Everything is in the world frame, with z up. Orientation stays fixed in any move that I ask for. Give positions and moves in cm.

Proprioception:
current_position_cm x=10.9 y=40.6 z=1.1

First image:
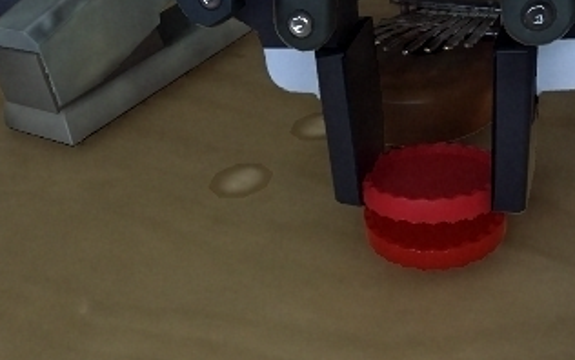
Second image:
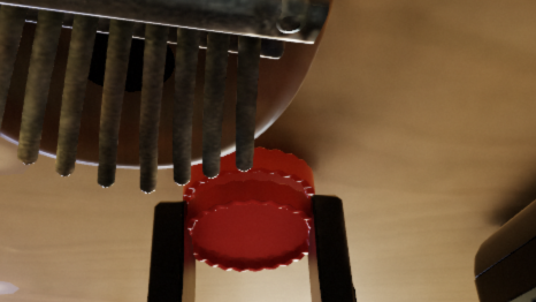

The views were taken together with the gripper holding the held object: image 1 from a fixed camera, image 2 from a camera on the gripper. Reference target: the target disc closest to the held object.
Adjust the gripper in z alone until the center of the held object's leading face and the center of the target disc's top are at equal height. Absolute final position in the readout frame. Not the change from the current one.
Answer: x=10.9 y=40.6 z=0.7
